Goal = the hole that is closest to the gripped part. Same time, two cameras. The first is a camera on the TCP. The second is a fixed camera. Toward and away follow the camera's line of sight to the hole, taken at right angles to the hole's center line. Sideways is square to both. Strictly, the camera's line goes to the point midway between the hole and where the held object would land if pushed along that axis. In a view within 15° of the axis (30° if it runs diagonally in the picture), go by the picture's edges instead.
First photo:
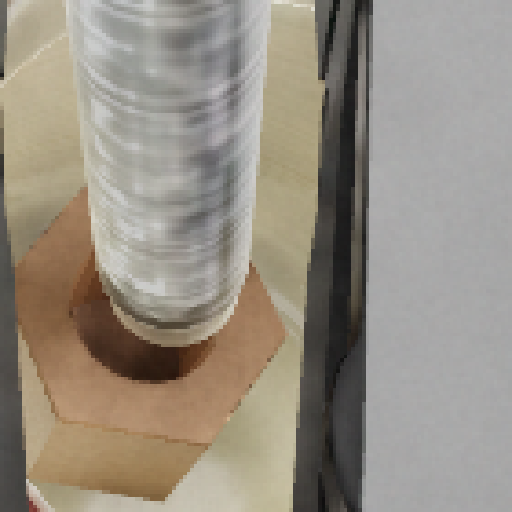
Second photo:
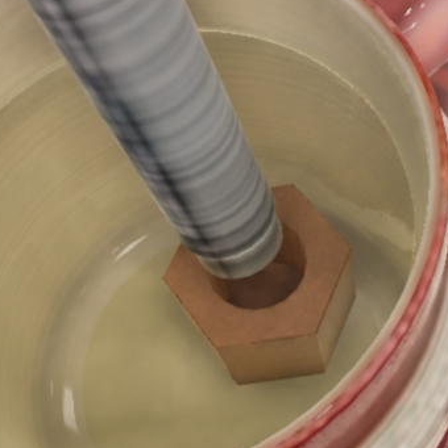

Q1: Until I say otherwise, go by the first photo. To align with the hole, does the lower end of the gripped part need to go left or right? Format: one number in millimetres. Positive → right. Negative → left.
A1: -1.7
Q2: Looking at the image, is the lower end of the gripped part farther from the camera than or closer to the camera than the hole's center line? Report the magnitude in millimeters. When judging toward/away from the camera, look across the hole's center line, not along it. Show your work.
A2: The first photo: leading end at (173, 288), hole at (146, 306)
The second photo: leading end at (243, 247), hole at (255, 262)
Let g be the gap along the axis, d the offset away from the first photo's camera, and s the offset to the right in the first photo
s ≈ 1.7 mm
In the first photo it looks 3.5 mm out along the axis: 0.42 g + 0.91 d - 0.01 s = 3.5
In the second photo it looks 3.3 mm out along the axis: 0.43 g - 0.06 d - 0.9 s = 3.3
Solving: g = 11.1 mm, d = -1.2 mm
Answer: closer, 1.2 mm
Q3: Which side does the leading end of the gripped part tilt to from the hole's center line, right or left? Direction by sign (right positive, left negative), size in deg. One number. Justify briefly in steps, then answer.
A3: Leading end at (173, 288)
50 mm back along its center line: (169, 84)
If it were straight, that would be at (291, 90)
The difference has a component of 107.7 px left
At about 10.67 px/mm, that's 107.7 / 10.67 = 10.1 mm
Its rear end leans asin(10.1 / 50) = 12° that way, so its leading end points right
Answer: 12
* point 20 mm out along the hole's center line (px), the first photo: (182, 244)
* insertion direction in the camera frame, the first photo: [-0.17, 0.55, 0.82]
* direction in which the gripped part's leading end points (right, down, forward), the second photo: [0.31, 0.56, 0.77]
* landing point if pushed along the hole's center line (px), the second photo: (251, 271)
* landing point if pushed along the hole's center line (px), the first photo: (153, 321)
